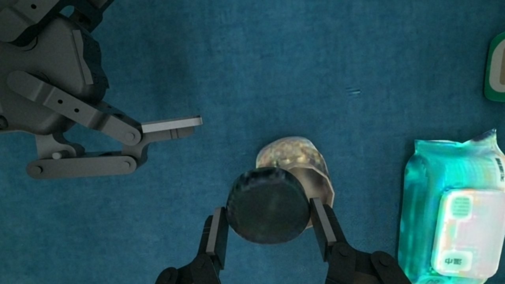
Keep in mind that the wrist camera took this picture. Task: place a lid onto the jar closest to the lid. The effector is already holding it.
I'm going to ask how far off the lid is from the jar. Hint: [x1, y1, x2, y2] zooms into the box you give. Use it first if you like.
[150, 60, 370, 280]
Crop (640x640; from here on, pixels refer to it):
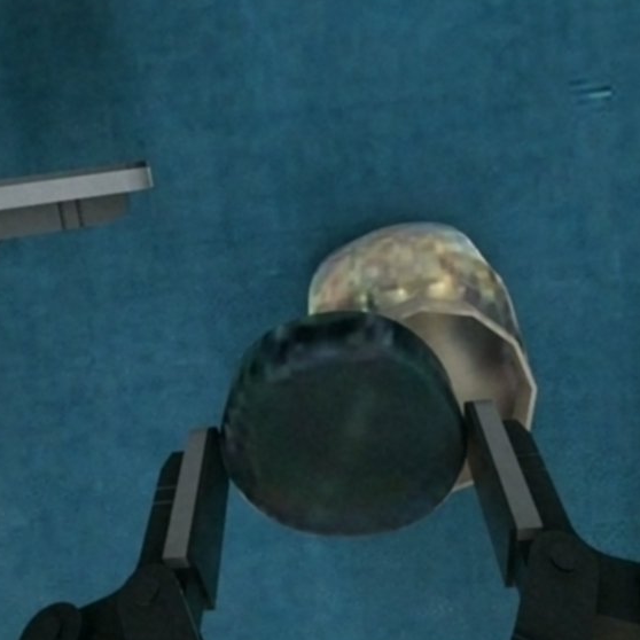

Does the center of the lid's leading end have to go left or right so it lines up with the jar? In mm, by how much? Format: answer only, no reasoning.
27.2 mm right

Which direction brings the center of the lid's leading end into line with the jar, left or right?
right

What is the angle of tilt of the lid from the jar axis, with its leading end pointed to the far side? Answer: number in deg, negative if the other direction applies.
-16

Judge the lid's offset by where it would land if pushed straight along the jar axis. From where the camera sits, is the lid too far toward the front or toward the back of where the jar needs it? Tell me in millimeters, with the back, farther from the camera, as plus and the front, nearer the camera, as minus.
-10.8 mm

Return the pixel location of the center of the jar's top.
[435, 402]

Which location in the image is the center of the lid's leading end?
[342, 413]

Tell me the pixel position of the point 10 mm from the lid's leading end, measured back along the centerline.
[344, 439]

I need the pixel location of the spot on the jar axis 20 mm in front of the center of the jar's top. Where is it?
[449, 435]

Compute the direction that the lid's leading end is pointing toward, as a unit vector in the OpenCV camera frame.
[0.01, -0.42, 0.91]

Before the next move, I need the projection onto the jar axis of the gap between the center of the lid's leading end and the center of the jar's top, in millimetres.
15.5

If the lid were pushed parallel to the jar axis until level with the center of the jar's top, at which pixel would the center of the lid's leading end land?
[340, 389]

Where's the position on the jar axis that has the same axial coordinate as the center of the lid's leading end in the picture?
[445, 427]

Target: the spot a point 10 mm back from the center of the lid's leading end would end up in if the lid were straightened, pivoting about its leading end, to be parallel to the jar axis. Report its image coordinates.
[343, 430]
